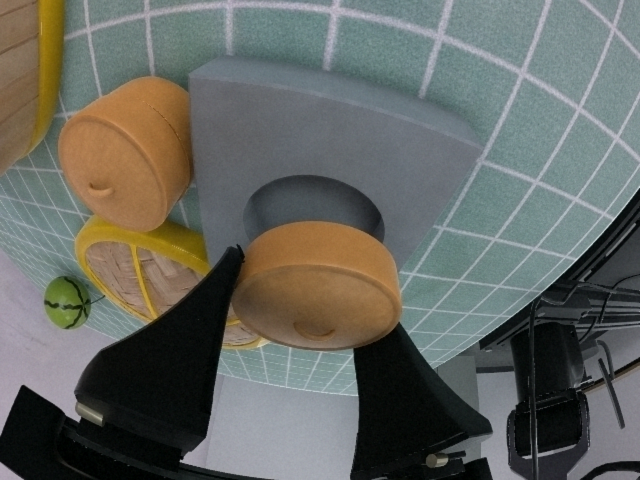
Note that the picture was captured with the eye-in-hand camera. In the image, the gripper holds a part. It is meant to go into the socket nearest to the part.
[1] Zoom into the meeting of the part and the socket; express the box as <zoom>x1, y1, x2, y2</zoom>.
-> <zoom>170, 100, 470, 400</zoom>
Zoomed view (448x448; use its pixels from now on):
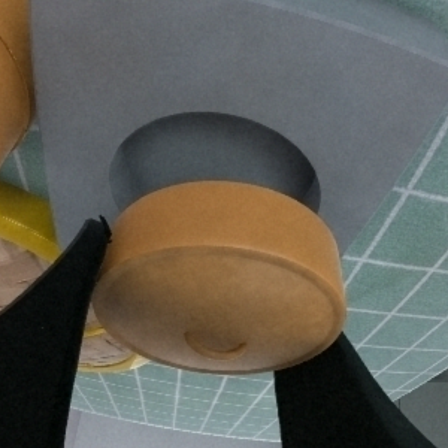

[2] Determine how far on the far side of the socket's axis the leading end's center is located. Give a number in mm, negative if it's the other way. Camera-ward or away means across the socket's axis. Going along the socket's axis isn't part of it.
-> 2.5

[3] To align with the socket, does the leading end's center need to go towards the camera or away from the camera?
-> towards

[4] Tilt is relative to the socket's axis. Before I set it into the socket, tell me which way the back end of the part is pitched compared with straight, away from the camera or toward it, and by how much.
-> Toward the camera by 4°

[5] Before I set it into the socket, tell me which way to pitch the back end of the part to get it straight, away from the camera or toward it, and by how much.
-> Away from the camera by 4°

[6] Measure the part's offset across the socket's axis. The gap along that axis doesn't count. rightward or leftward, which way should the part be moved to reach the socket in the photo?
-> leftward

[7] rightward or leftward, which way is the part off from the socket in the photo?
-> rightward

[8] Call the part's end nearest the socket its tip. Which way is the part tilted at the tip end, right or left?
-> Left

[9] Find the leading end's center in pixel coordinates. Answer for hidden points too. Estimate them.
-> (221, 268)

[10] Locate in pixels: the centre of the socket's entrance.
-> (212, 200)

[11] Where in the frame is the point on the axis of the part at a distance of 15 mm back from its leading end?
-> (217, 317)

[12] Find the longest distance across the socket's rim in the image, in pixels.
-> 213

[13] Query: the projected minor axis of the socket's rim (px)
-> 147

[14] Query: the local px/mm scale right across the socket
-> 3.4

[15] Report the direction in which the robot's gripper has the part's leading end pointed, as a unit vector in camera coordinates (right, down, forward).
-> [0.06, -0.70, 0.71]

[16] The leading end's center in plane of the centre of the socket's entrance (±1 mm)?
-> no

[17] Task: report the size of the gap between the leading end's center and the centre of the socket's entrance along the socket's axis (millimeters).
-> 21.5

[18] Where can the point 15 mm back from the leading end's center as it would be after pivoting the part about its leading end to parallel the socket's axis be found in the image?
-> (215, 319)

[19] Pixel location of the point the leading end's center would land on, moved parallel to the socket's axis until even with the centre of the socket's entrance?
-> (229, 208)
